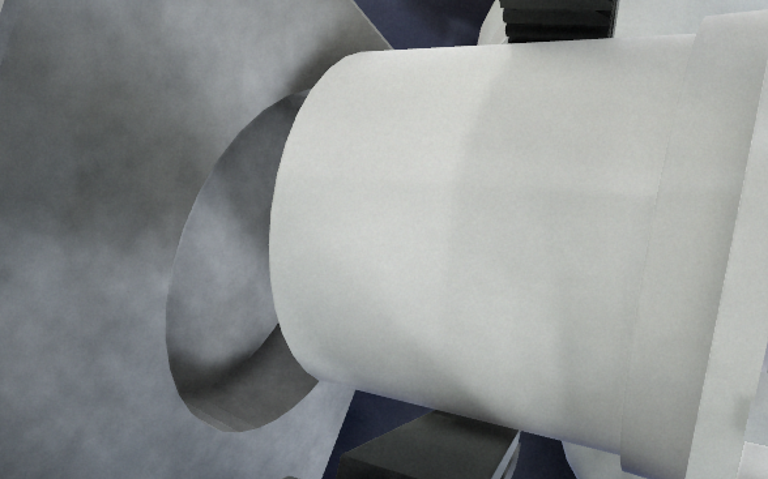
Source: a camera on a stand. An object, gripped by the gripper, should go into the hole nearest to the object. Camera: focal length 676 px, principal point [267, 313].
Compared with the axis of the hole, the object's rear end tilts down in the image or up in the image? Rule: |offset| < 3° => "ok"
up
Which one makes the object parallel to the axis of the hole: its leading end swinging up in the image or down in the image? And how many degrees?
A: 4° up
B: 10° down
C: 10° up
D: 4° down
C
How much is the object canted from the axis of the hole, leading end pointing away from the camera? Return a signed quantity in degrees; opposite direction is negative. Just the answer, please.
-1
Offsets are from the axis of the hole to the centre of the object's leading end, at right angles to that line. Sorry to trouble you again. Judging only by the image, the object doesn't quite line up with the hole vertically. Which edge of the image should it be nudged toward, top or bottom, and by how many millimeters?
Bottom, 10.4 mm
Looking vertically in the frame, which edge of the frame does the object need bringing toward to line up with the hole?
The bottom edge
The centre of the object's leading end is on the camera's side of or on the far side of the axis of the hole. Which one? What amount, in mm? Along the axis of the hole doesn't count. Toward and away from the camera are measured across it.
far side, 3.0 mm
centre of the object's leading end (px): [357, 224]
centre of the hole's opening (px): [294, 271]
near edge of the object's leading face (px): [271, 186]
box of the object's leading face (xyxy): [267, 52, 421, 380]
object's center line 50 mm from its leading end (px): [726, 261]
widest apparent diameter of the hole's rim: 358 px
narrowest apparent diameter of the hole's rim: 196 px
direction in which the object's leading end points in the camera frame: [-0.82, -0.16, 0.54]
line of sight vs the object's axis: 63°
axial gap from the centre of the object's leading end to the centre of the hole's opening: 6.7 mm
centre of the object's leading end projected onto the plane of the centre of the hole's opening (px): [324, 214]
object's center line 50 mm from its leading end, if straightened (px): [706, 328]
